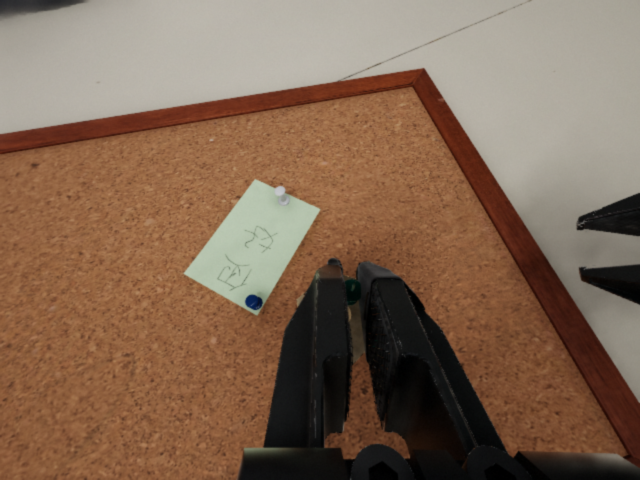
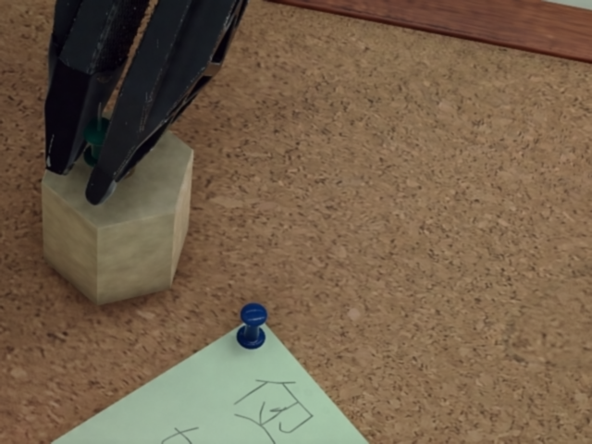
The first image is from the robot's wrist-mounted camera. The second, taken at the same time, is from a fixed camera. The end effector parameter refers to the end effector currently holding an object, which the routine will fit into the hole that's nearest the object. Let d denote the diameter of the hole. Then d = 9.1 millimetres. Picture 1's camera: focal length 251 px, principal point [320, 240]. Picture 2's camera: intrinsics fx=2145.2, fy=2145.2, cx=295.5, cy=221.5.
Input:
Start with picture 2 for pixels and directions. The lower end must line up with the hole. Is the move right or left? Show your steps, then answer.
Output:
Lower end at [97, 158], hole at [118, 165]
Gap along the axis ≈ 8.2 mm
Pushed straight in, it lands at [97, 177]
Its miss has a component of 20.5 px left
Scale that way ≈ 4.02 px/mm
Offset = 20.5 / 4.02 = 5.1 mm
=> Right
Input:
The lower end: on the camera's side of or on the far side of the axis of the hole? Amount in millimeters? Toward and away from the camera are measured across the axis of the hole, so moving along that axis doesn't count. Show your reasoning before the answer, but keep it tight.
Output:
Lower end at [97, 158], hole at [118, 165]
Gap along the axis ≈ 8.2 mm
Pushed straight in, it lands at [97, 177]
Its miss has a component of 12.5 px towards the camera
Scale that way ≈ 3.3 px/mm
Offset = 12.5 / 3.3 = 3.8 mm
=> Camera's side, 3.8 mm
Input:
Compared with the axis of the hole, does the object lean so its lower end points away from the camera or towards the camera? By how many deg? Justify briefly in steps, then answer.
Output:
Lower end at [97, 158]
20 mm back along its center line: [99, 112]
If it were straight, that would be at [97, 110]
The difference has a component of 1.9 px towards the camera
At about 3.39 px/mm, that's 1.9 / 3.39 = 0.6 mm
Its top leans asin(0.6 / 20) = 2° that way, so its lower end points away from the camera
=> Away, 2 degrees
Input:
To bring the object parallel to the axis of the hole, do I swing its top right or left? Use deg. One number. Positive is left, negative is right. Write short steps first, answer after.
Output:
Lower end at [97, 158]
20 mm back along its center line: [99, 112]
If it were straight, that would be at [97, 110]
The difference has a component of 2.0 px right
At about 4.21 px/mm, that's 2.0 / 4.21 = 0.5 mm
Its top leans asin(0.5 / 20) = 1° that way, so its lower end points left
=> 1
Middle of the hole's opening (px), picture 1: [340, 314]
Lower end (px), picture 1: [348, 297]
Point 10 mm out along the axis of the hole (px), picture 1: [342, 311]
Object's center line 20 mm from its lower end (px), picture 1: [354, 284]
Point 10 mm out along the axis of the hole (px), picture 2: [118, 142]
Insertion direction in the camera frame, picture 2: [-0.08, 0.55, 0.83]
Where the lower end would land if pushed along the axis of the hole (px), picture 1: [346, 300]
